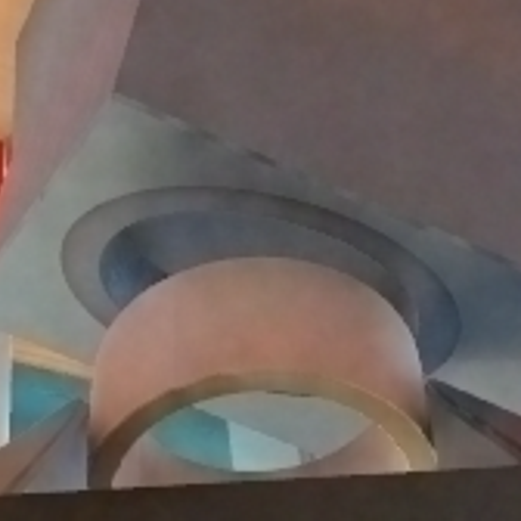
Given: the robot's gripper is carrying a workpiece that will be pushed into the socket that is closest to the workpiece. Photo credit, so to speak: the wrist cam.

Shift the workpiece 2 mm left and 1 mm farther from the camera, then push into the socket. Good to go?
No. Tilt the workpiece's tail end 10 deg left and 17 deg farther from the camera, pivoting on its leading end. Then make that move, and push it straight in.
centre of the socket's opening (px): (255, 301)
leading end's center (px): (256, 377)
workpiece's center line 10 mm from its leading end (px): (260, 455)
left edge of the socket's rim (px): (98, 267)
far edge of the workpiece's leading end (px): (247, 488)
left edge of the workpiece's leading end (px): (94, 367)
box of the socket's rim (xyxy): [98, 210, 419, 379]
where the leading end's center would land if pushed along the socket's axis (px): (268, 300)
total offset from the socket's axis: 2 mm
